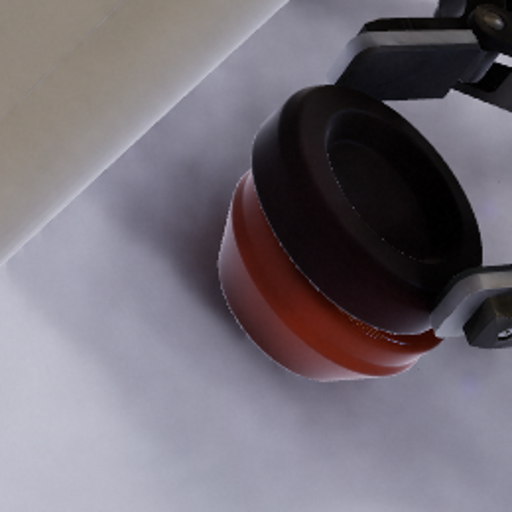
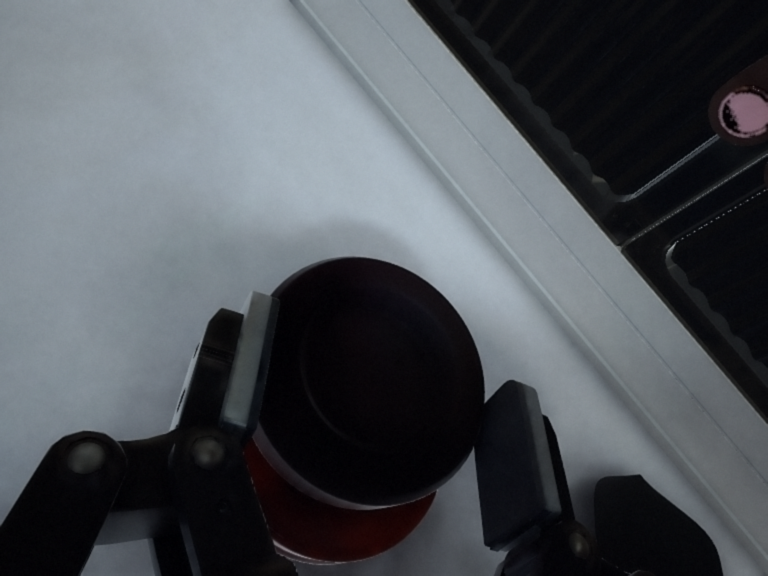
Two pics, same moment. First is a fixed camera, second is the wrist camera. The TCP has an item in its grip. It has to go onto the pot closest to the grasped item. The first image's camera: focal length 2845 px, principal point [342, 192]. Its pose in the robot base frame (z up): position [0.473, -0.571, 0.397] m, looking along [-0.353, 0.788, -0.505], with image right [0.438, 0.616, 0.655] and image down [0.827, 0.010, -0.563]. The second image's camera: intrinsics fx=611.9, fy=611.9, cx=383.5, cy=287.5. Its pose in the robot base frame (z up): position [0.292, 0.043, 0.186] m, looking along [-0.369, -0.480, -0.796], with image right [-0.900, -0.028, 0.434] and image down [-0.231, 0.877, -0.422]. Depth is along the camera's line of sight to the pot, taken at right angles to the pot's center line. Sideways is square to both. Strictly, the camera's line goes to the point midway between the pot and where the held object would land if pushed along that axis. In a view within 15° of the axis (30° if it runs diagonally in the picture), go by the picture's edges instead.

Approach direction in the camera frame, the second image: [-0.43, 0.42, 0.80]
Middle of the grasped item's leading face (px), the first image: [348, 224]
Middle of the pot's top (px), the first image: [363, 239]
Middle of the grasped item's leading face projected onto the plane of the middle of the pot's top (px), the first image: [332, 237]
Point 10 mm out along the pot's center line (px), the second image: [358, 422]
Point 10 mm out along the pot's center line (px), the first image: [389, 217]
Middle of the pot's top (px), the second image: [343, 431]
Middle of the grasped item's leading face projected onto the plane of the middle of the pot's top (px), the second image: [348, 390]
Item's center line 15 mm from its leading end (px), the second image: [379, 367]
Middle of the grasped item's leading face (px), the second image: [356, 384]
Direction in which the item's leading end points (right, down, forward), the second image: [-0.42, 0.41, 0.81]
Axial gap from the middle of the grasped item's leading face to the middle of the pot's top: 6 mm
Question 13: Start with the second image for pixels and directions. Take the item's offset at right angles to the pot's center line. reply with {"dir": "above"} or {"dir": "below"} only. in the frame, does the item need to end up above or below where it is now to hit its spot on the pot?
{"dir": "below"}
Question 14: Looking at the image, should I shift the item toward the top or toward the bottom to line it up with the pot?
Shift it toward the bottom of the image.
